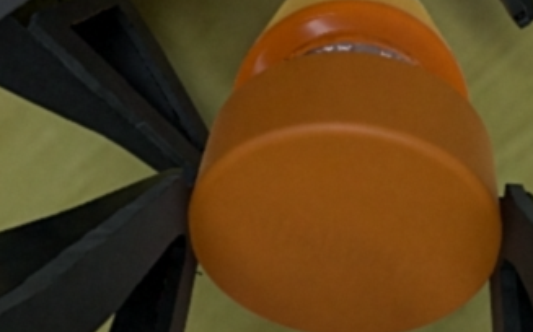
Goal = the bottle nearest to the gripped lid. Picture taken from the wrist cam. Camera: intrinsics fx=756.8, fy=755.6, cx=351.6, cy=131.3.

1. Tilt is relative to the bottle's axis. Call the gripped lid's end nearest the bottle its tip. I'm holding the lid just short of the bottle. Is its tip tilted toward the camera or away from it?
Toward the camera.
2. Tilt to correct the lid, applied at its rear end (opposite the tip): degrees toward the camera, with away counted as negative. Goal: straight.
23°
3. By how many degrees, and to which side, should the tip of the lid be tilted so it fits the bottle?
2° to the left
